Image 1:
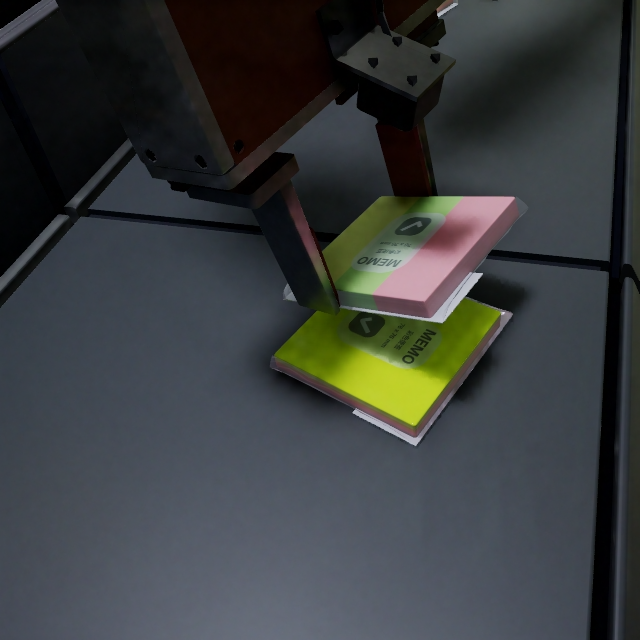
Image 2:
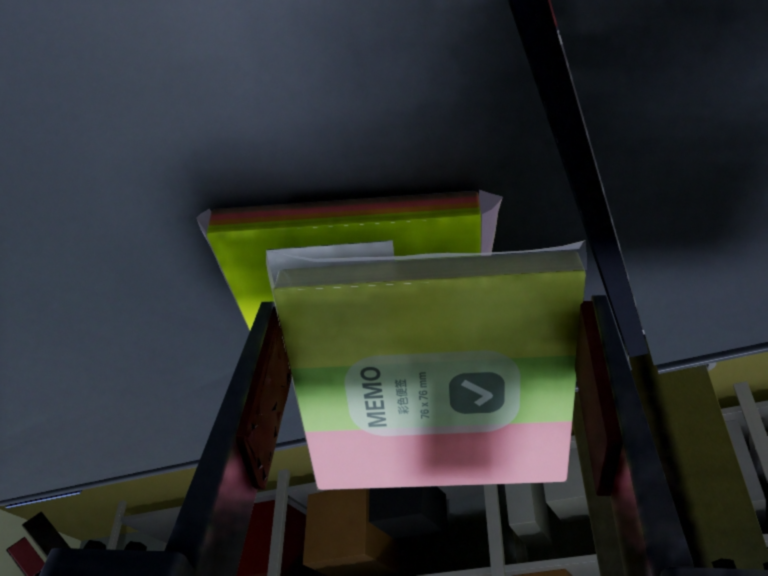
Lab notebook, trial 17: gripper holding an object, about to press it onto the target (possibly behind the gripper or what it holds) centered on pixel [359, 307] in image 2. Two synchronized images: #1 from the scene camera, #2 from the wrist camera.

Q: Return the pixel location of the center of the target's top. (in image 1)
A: (388, 332)
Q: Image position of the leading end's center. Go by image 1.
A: (405, 259)
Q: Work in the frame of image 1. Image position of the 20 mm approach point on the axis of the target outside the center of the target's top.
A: (385, 301)
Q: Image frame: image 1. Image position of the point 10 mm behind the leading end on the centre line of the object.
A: (398, 241)
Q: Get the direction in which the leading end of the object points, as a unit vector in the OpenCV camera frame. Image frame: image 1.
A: [0.36, 0.78, 0.51]
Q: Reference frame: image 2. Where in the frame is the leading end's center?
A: (430, 371)
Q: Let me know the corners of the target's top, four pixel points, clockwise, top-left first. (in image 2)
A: (201, 233), (486, 214), (483, 365), (268, 375)
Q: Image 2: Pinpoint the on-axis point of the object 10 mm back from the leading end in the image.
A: (431, 395)
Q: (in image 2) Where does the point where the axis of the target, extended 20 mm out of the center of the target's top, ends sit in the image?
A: (358, 360)
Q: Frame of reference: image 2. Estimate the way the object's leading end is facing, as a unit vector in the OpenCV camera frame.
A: [0.03, -0.57, 0.82]
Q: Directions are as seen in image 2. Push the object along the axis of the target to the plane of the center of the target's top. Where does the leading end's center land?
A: (427, 297)
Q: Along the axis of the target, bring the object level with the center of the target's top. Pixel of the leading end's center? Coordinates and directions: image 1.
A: (407, 302)
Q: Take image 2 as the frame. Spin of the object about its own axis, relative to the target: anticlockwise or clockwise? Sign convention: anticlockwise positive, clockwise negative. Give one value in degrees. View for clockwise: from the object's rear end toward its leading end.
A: -0.3
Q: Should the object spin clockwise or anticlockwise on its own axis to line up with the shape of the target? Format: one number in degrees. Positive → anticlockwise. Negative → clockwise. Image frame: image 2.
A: +0.3
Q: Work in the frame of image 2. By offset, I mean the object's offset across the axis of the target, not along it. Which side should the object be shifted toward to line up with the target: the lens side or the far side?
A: the far side
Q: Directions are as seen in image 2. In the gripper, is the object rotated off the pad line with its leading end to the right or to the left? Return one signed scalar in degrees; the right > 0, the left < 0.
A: -3.3
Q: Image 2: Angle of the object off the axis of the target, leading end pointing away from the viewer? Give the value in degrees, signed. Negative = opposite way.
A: +17.6
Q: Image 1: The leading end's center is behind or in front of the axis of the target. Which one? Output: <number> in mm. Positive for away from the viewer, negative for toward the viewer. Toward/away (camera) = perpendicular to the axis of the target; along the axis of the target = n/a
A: +19.9
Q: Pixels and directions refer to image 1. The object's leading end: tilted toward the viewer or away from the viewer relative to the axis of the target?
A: Toward
